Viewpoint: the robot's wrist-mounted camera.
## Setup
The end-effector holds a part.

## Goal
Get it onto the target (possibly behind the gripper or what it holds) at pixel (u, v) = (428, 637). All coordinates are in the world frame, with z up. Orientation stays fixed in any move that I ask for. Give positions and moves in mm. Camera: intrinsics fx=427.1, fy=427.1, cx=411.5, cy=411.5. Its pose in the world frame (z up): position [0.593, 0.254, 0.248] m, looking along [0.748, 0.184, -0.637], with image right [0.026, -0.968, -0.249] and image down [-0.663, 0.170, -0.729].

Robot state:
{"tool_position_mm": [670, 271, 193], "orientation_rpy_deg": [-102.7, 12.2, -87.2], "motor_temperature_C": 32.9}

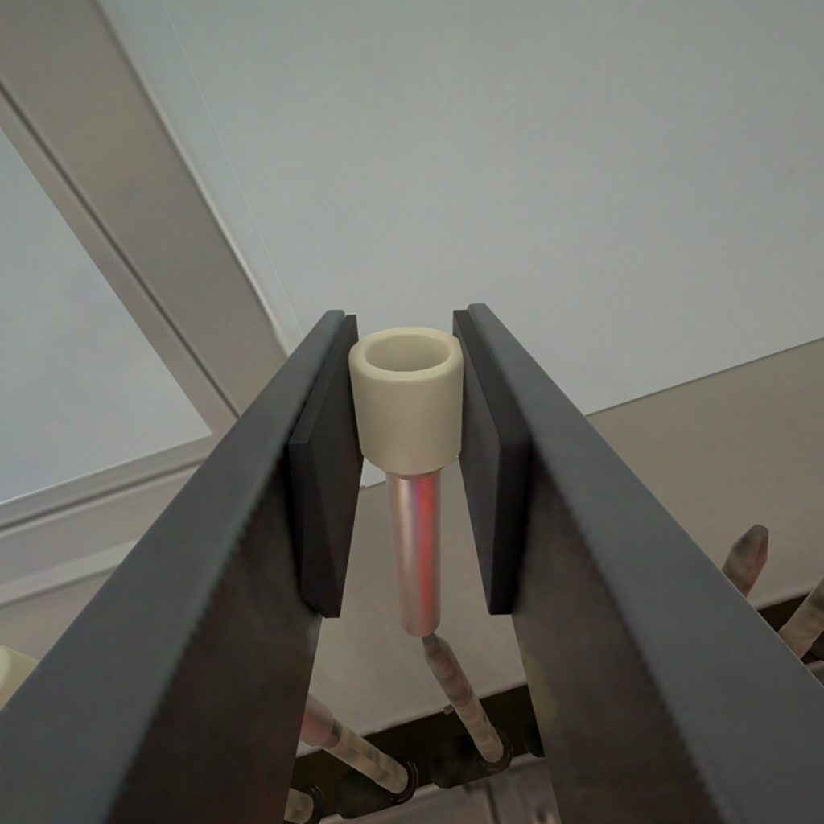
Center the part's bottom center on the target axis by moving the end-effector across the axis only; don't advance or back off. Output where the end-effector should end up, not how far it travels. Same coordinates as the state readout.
[666, 270, 193]
